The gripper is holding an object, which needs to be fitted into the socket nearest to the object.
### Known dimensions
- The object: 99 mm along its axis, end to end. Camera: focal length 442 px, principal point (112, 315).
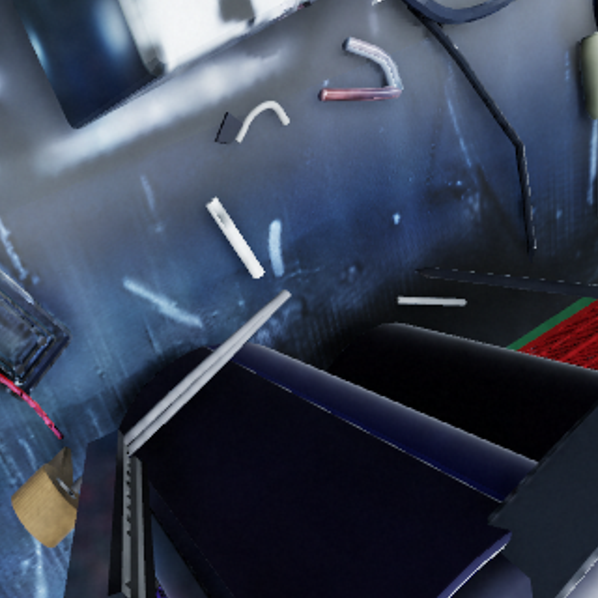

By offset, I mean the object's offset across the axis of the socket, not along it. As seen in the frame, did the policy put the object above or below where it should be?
Below
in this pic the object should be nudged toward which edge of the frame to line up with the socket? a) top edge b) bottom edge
a
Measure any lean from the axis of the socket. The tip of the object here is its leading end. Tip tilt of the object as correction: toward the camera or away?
As correction, the tip should be tilted 4° toward the camera.
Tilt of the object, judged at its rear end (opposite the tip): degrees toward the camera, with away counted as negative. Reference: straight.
4°
